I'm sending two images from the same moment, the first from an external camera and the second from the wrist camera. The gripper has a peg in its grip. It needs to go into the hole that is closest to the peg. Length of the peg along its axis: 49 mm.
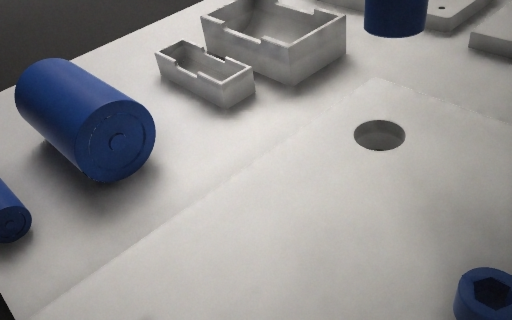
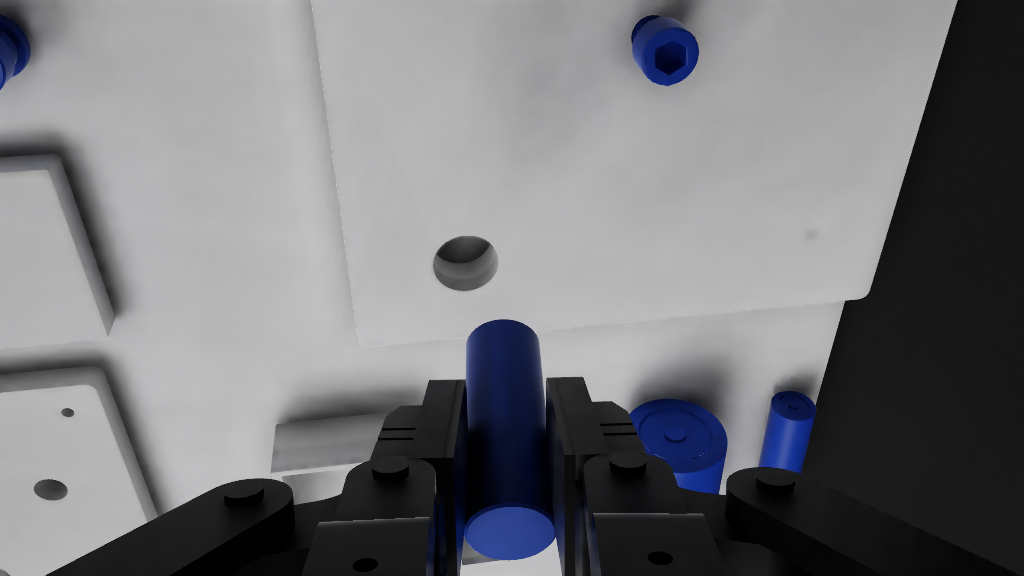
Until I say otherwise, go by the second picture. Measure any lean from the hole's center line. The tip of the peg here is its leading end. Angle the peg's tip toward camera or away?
away
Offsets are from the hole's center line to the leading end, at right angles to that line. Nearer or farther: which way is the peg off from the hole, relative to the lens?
Nearer
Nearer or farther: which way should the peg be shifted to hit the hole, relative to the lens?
Farther
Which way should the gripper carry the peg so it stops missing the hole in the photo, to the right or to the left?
It should carry it to the left.
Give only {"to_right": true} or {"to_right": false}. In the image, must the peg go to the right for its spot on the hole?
{"to_right": false}
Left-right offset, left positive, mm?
-4.5 mm
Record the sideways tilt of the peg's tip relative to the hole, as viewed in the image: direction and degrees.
Right, 7°
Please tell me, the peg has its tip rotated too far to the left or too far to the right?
Too far to the right.
